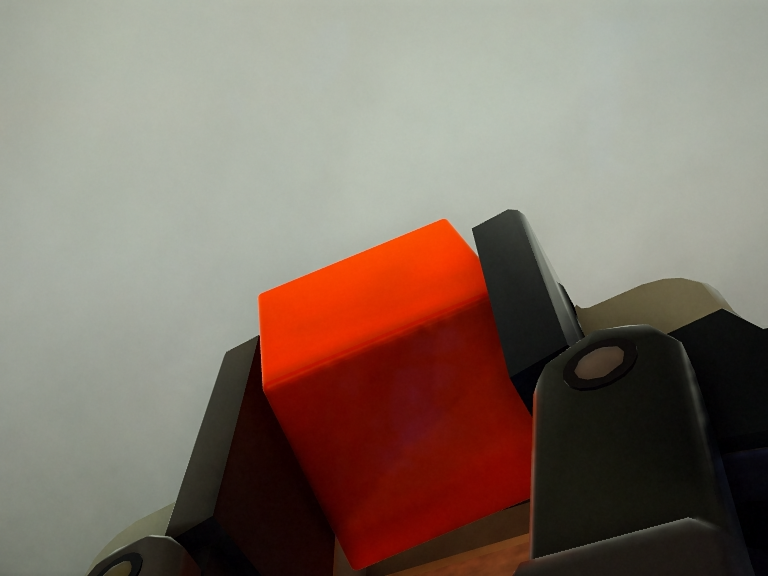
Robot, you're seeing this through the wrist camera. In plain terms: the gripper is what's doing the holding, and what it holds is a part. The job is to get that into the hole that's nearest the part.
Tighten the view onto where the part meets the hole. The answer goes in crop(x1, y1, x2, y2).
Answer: crop(190, 106, 660, 576)
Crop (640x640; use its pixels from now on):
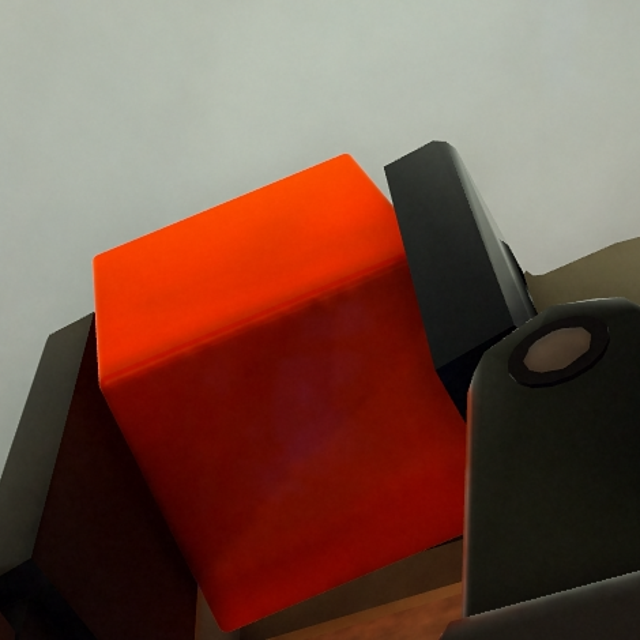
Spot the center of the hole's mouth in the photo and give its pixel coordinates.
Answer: (318, 525)
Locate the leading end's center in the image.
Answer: (336, 489)
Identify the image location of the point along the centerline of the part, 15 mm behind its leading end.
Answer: (288, 372)
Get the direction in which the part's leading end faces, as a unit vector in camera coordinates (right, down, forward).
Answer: [0.34, 0.86, 0.38]
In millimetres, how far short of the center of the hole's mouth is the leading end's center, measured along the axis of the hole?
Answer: 3.4 mm
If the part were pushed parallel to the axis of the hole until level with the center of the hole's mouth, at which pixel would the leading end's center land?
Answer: (347, 516)
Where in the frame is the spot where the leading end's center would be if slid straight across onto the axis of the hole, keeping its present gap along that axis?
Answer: (307, 499)
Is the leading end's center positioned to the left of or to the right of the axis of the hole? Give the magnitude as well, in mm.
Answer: 3.3 mm right
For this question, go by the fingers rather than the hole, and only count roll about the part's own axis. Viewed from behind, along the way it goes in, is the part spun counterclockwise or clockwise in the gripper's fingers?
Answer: counterclockwise
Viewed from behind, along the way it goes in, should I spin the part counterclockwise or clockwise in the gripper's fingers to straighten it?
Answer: clockwise
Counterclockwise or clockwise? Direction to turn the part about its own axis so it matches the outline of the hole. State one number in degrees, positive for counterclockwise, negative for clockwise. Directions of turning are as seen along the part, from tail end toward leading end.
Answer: -9
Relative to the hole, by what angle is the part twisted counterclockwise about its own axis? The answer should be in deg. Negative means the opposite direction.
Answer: 9
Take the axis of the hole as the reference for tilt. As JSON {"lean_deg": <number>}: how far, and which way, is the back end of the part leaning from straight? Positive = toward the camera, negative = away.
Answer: {"lean_deg": 5}
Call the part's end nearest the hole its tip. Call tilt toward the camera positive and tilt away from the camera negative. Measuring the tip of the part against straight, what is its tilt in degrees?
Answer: -5°
